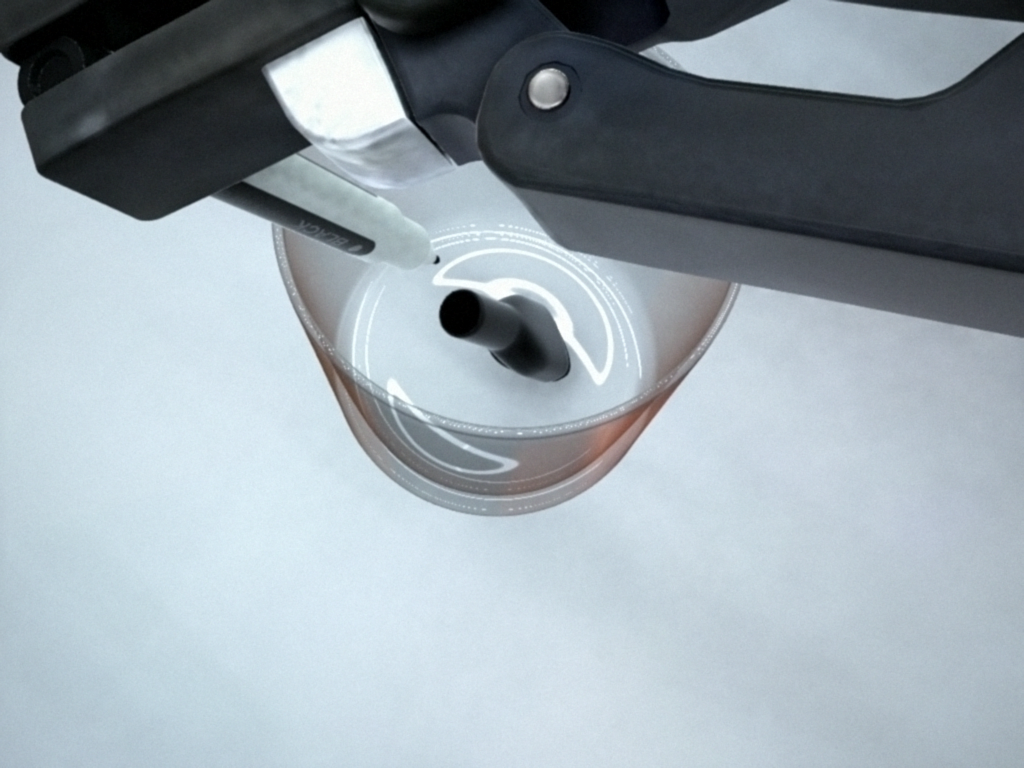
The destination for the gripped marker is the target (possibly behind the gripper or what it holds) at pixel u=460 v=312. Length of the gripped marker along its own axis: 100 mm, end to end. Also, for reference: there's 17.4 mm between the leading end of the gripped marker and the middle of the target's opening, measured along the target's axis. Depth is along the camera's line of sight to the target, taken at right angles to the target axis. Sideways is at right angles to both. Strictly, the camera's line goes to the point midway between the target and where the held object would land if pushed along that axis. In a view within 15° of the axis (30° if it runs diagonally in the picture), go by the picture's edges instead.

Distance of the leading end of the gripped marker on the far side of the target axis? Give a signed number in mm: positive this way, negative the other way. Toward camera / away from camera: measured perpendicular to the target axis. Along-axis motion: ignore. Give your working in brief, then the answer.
Leading end at (440, 261), target at (460, 312)
Gap along the axis ≈ 17.4 mm
Pushed straight in, it lands at (480, 279)
Its miss has a component of 6.4 px closer to the camera
Scale that way ≈ 4.37 px/mm
Offset = 6.4 / 4.37 = 1.5 mm
Answer: -1.5
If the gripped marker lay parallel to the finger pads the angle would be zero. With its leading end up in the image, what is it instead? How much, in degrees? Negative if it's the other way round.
0
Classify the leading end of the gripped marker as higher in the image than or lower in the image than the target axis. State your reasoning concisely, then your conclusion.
Leading end at (440, 261), target at (460, 312)
Gap along the axis ≈ 17.4 mm
Pushed straight in, it lands at (480, 279)
Its miss has a component of 38.7 px up in the image
Scale that way ≈ 4.96 px/mm
Offset = 38.7 / 4.96 = 7.8 mm
Answer: Higher
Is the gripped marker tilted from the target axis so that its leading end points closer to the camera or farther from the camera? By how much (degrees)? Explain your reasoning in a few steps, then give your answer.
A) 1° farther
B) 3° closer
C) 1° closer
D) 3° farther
If it were straight, the gripped marker would be seen about 30° from end-on
It's seen about 27° from end-on
Its rear end leans 30 - 27 = 3° closer to the camera, so its leading end points farther from the camera
Answer: D
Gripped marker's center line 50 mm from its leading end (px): (301, 195)
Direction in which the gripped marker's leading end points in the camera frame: [0.35, 0.09, 0.93]
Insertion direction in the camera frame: [0.41, 0.10, 0.91]
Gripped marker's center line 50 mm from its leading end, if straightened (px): (282, 194)
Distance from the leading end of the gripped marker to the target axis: 8.0 mm
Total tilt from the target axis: 4°
